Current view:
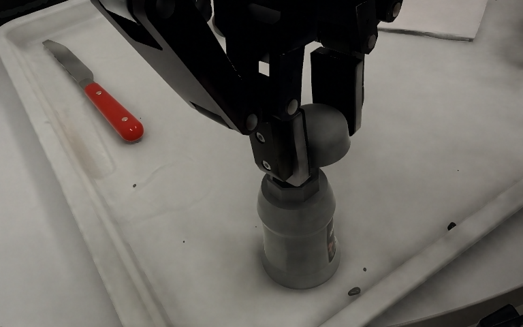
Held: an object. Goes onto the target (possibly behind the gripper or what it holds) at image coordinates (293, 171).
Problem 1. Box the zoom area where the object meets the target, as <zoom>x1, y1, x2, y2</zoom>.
<zoom>220, 90, 400, 270</zoom>
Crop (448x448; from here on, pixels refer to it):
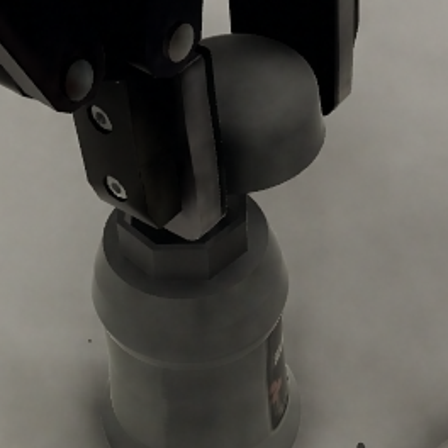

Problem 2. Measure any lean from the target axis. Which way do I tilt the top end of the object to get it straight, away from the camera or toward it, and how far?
Toward the camera, 1.5 degrees

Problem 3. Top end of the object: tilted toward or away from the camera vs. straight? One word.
away

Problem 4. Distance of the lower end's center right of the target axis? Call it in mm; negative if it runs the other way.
10.0

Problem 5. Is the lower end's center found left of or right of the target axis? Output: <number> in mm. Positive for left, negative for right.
-10.0

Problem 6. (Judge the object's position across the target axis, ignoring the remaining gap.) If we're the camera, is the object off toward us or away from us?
away from us

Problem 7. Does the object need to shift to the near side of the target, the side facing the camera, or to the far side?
near

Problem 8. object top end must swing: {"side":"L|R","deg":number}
{"side":"R","deg":1.8}

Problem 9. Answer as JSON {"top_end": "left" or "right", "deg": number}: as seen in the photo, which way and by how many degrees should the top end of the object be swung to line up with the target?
{"top_end": "right", "deg": 1.8}
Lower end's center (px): [234, 131]
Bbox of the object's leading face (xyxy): [145, 75, 325, 194]
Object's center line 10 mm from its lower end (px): [230, 86]
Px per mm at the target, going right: 5.5
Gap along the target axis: 15.0 mm
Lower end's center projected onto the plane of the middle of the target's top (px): [236, 191]
